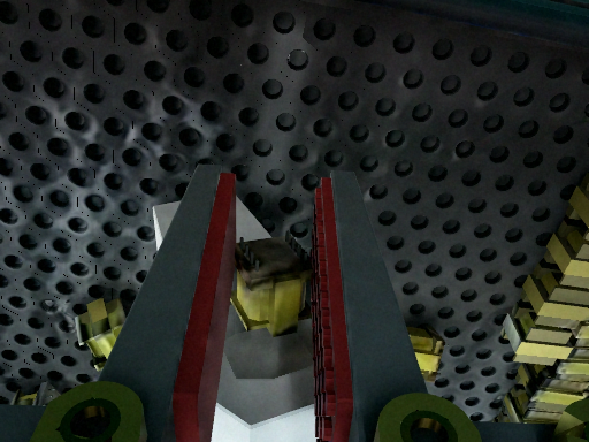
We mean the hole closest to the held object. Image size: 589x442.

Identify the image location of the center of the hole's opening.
[268, 333]

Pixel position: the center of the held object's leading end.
[269, 311]

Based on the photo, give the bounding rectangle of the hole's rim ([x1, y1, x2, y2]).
[210, 294, 327, 379]

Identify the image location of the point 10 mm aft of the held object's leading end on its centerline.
[271, 272]

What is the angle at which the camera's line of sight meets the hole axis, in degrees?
44

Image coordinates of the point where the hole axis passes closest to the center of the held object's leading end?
[268, 329]

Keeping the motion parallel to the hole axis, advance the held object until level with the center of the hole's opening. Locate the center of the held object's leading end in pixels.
[269, 315]

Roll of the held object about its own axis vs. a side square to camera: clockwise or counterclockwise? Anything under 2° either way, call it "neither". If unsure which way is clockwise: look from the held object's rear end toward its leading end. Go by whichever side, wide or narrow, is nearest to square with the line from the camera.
counterclockwise

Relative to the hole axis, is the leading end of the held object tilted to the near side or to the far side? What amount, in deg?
8° to the near side

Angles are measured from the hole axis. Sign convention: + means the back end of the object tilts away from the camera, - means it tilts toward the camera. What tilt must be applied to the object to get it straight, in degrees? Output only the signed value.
-8

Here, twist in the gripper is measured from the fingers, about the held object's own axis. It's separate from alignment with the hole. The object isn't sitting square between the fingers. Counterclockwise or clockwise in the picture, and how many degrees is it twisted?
Counterclockwise, 22°

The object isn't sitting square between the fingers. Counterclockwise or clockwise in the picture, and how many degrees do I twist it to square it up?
Clockwise, 22°

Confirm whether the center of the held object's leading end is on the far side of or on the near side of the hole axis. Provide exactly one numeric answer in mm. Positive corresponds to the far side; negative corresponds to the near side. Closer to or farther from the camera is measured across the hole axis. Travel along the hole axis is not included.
5

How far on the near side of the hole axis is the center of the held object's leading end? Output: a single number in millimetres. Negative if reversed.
-5

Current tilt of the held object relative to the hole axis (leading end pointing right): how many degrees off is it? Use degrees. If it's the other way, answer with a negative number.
-1
